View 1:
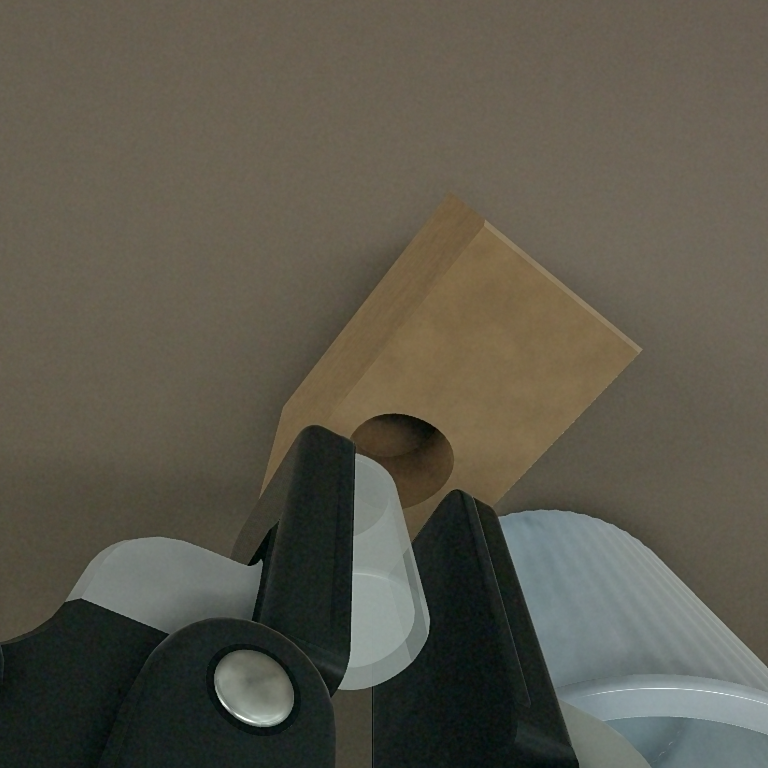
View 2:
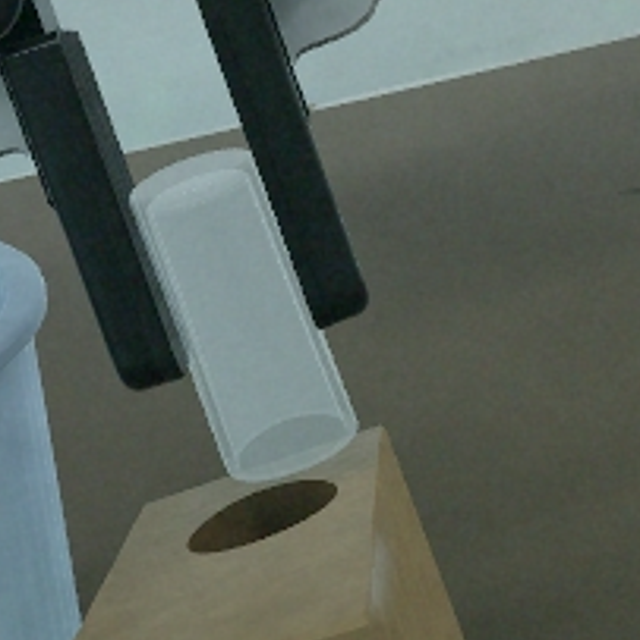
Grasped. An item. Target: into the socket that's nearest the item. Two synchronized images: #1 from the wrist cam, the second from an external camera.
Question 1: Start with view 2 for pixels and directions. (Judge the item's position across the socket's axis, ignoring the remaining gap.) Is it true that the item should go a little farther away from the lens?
No

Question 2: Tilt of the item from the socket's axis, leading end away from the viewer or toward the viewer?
away

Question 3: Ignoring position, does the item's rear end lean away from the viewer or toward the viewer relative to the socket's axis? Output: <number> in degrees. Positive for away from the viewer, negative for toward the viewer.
-10
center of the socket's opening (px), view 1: (397, 462)
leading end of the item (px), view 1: (345, 498)
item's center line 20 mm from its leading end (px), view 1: (352, 562)
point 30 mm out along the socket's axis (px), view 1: (411, 589)
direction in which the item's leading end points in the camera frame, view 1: [-0.10, -0.23, 0.97]
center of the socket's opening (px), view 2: (261, 514)
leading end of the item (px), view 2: (291, 444)
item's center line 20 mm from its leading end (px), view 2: (233, 290)
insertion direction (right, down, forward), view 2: [0.34, 0.93, 0.14]
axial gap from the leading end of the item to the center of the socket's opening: 4 mm
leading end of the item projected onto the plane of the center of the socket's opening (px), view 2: (304, 478)
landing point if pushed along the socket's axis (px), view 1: (345, 484)
